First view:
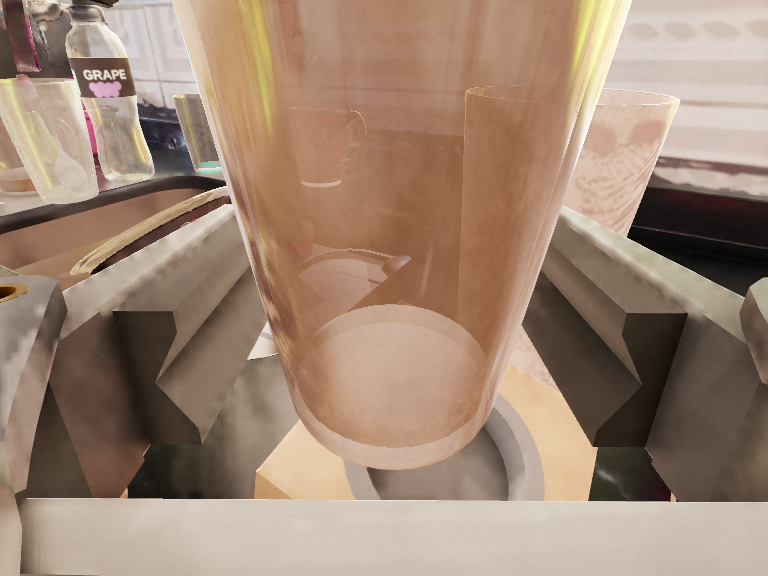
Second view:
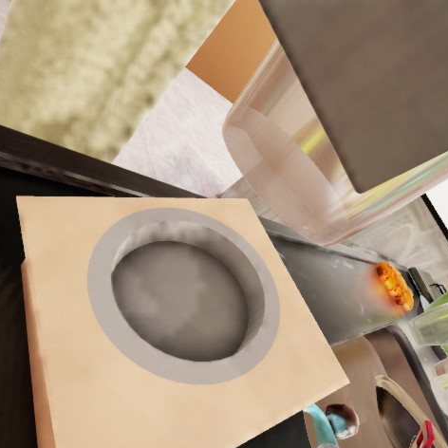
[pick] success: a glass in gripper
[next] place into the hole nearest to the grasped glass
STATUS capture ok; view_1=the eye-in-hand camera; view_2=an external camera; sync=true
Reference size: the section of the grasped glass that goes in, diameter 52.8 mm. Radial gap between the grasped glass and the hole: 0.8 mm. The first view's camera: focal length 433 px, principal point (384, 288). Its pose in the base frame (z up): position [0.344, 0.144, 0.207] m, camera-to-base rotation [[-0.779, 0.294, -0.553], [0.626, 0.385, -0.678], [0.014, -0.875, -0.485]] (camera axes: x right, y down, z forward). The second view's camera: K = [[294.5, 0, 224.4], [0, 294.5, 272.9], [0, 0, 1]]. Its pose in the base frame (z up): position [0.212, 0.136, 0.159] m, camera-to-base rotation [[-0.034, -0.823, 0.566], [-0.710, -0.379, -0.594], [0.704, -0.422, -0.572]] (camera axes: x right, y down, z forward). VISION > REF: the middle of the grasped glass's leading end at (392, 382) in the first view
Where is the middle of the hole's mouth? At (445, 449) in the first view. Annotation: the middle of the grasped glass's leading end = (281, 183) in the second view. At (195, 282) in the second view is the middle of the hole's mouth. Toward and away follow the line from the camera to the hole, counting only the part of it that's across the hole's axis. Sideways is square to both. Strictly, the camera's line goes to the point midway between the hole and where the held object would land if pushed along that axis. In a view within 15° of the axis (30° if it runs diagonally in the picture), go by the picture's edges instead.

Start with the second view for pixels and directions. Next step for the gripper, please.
Tilt the glass's back end 10.5 deg to the left and 12.0 deg nearer to the camera, pivoting on its leading end. Move the glass 4 mm to the left and 26 mm nearer to the camera. Then slide it straight in.
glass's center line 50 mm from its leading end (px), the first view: (395, 206)
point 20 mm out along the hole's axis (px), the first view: (468, 420)
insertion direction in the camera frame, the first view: [-0.23, 0.69, 0.69]
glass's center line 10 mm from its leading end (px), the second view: (306, 159)
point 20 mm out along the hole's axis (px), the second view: (219, 247)
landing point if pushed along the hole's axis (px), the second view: (235, 246)
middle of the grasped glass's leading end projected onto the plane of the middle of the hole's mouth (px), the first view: (366, 439)
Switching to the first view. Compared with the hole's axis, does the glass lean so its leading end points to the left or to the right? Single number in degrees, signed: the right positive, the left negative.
+15.9
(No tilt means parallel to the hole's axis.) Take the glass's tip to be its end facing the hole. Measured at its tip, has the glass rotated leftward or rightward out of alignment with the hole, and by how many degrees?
Rightward, 15.9°
